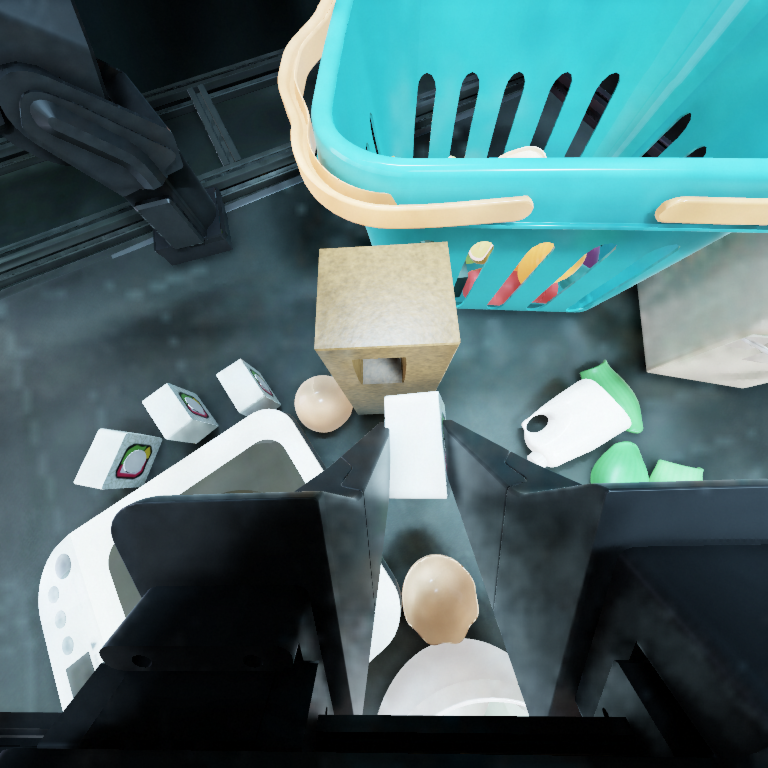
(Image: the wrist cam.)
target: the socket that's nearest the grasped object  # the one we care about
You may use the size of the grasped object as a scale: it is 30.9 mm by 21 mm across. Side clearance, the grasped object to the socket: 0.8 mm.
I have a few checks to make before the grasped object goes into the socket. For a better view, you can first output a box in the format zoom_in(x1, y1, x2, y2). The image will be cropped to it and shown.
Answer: zoom_in(290, 310, 520, 540)
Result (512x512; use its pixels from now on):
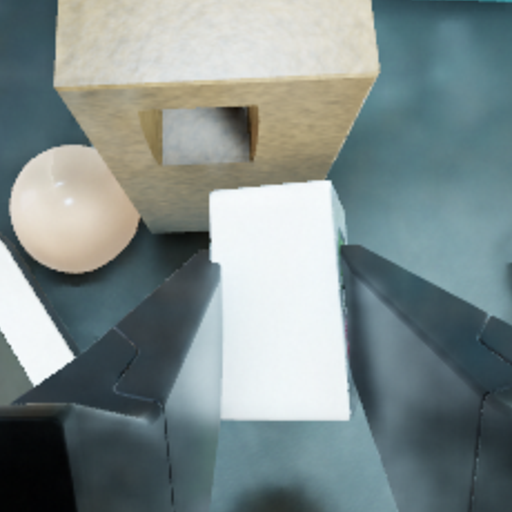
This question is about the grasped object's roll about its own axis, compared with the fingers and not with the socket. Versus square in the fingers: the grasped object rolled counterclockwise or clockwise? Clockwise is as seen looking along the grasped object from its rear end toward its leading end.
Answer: counterclockwise
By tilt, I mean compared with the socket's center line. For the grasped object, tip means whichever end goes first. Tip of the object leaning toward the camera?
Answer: Yes
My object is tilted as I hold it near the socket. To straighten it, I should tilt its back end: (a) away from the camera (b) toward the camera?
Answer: b
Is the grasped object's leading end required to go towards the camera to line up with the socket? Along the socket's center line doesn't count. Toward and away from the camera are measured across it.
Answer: no
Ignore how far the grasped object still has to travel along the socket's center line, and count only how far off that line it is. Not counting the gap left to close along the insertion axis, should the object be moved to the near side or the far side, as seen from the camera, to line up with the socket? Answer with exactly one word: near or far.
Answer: far
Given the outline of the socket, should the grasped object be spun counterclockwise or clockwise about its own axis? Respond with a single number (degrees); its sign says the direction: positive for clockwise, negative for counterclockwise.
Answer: 14
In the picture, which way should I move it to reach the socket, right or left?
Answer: left
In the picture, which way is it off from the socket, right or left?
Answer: right
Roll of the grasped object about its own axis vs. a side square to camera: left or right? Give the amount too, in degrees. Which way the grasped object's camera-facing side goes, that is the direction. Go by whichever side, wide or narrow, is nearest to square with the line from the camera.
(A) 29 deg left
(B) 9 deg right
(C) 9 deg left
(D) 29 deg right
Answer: C
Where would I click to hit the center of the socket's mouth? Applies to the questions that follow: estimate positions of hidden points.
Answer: (202, 139)
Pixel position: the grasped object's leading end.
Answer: (283, 200)
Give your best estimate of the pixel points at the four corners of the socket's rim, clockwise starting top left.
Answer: (134, 110), (261, 105), (255, 161), (156, 165)
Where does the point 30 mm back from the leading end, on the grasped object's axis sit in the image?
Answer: (294, 370)
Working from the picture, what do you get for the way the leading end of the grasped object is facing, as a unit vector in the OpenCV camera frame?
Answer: [-0.03, -0.97, 0.26]
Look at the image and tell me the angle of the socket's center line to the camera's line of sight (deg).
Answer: 70 deg
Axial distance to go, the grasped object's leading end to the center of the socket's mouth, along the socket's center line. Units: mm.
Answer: 15 mm
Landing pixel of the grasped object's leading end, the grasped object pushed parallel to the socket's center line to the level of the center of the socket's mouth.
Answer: (277, 127)
